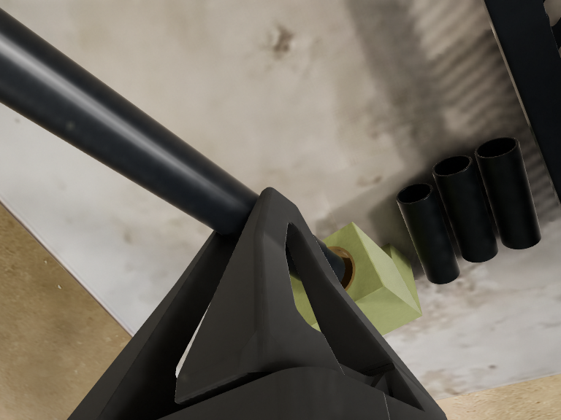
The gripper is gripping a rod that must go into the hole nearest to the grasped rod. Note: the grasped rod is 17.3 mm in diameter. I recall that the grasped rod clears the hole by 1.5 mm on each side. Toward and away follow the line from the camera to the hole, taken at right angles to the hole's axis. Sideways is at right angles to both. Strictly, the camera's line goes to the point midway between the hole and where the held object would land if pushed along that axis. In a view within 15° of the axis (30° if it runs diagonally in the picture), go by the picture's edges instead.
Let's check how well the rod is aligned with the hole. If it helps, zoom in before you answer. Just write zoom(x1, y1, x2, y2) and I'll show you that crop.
zoom(220, 150, 460, 390)
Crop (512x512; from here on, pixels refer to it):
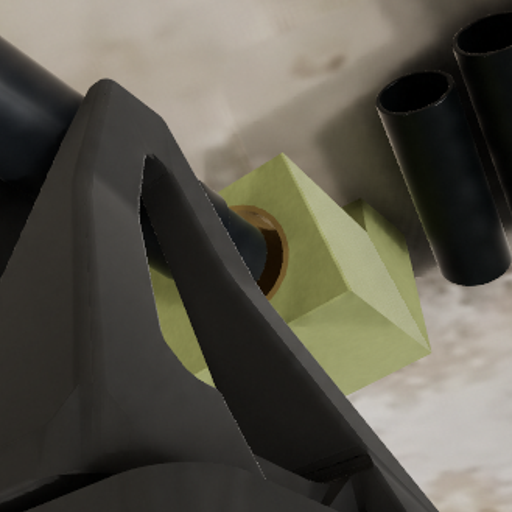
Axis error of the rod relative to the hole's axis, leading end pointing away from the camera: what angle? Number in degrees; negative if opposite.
-12
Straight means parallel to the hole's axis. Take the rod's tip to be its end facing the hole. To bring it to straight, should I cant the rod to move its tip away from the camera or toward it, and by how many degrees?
Tip away from the camera, 12°
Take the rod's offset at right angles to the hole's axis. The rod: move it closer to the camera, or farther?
Farther
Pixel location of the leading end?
(232, 262)
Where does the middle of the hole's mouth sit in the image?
(234, 260)
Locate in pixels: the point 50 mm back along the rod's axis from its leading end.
(35, 131)
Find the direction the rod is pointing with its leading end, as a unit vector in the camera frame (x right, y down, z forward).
[0.66, 0.48, 0.57]
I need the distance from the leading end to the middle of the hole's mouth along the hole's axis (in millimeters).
6.8 mm
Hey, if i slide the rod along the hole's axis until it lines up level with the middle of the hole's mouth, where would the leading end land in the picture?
(249, 272)
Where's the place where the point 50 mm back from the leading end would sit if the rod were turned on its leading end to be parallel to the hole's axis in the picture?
(72, 157)
